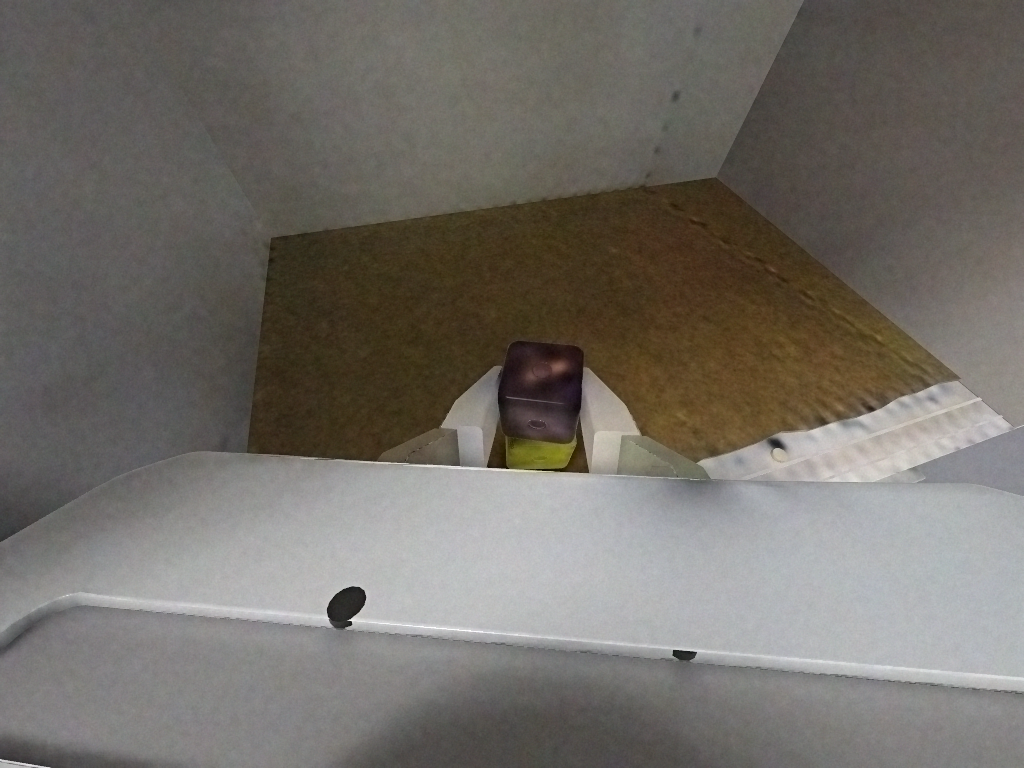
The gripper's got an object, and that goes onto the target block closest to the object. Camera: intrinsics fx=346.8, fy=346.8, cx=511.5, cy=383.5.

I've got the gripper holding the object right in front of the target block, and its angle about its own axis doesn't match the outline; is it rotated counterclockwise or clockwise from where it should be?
It's rotated 12° clockwise from where it should be.
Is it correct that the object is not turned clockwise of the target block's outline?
No
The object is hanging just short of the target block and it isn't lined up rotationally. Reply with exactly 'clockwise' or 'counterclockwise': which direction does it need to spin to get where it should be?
counterclockwise
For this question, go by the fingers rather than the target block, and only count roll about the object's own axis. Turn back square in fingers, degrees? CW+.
-5°
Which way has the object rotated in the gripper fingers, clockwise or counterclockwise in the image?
Clockwise
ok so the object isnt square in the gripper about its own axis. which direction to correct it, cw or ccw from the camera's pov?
ccw
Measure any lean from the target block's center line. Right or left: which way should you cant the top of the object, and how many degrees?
Right, 4 degrees
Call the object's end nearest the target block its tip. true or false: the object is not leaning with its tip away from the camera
true
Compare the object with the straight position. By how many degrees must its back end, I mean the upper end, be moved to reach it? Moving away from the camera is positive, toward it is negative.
-2°
